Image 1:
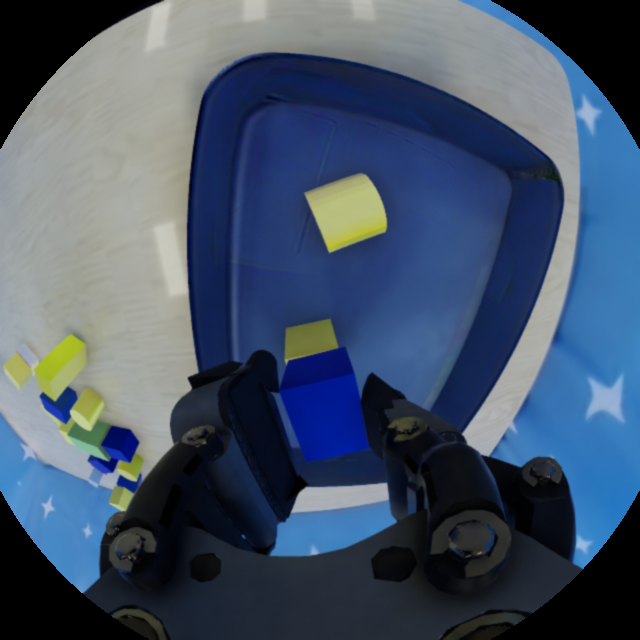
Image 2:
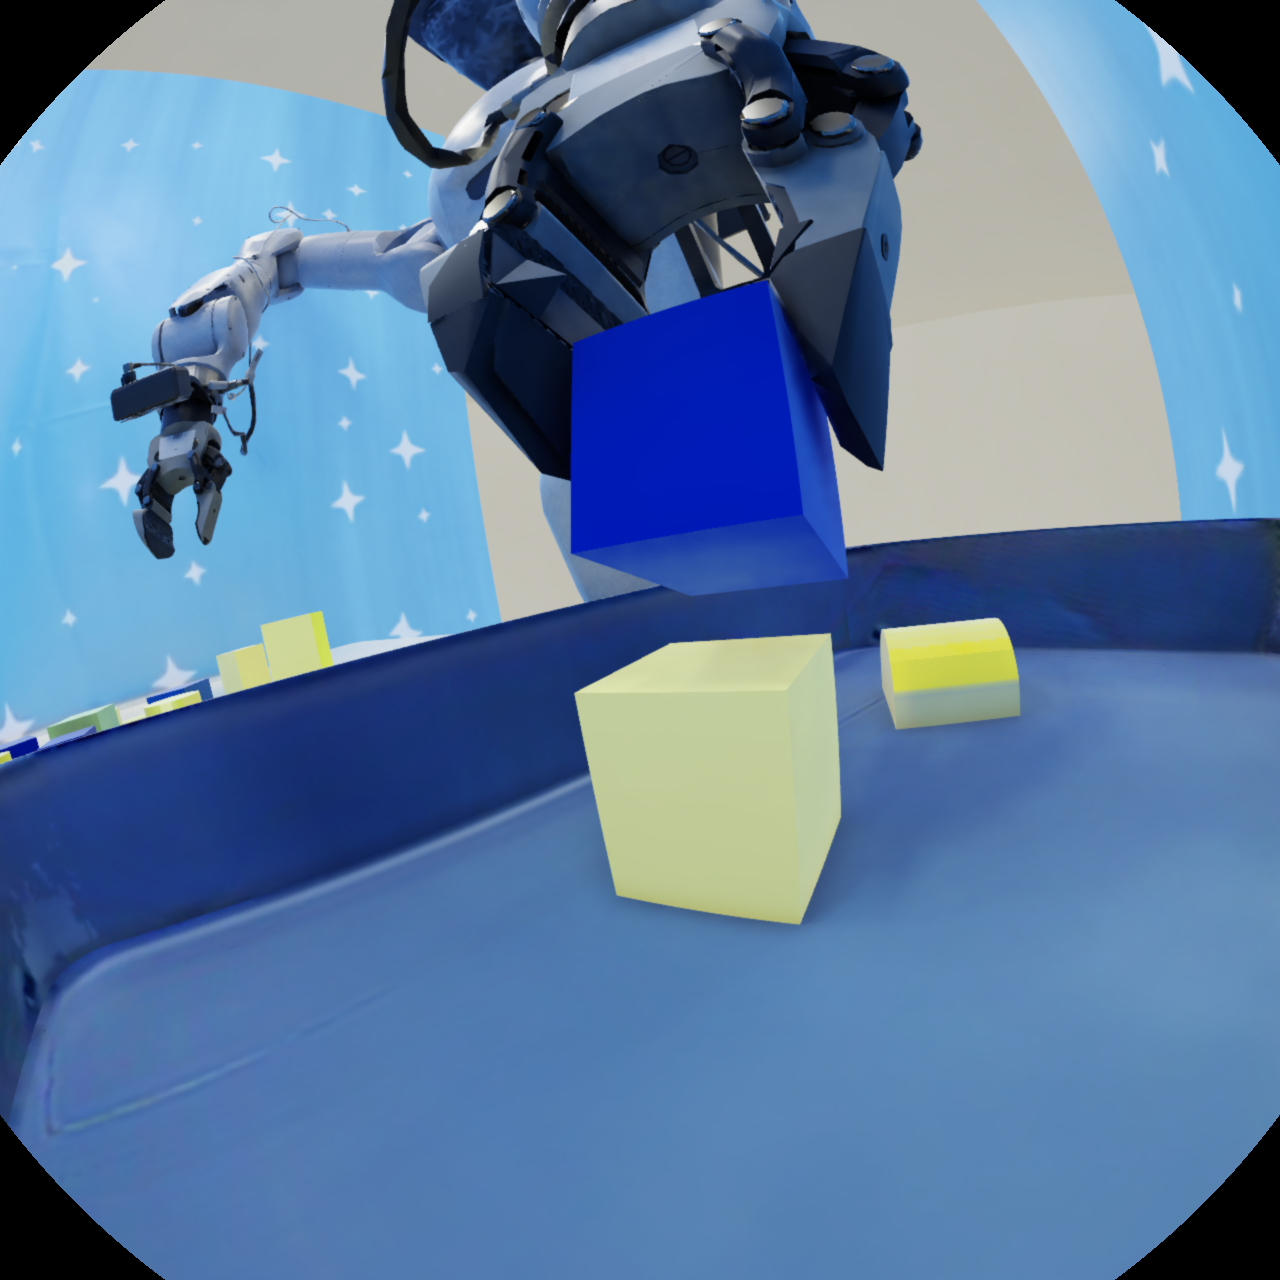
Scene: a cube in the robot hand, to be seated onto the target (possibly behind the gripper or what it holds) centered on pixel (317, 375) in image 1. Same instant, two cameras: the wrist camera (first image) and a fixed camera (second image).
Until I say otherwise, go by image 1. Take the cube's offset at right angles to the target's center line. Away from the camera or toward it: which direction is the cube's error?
Toward the camera.
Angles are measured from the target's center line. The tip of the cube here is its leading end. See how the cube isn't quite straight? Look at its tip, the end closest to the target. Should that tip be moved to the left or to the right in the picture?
Left
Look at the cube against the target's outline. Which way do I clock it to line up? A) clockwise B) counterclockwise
A
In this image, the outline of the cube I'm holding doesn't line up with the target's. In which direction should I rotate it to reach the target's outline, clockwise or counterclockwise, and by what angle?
Clockwise, 2°.
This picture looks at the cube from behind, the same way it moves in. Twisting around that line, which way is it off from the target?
Counterclockwise.
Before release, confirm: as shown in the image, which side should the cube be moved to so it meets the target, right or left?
Left
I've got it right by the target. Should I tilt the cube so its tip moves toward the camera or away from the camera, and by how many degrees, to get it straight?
Tip toward the camera, 16°
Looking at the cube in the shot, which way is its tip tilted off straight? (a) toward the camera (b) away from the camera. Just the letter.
b
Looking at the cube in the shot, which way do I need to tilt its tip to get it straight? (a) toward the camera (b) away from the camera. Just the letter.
a
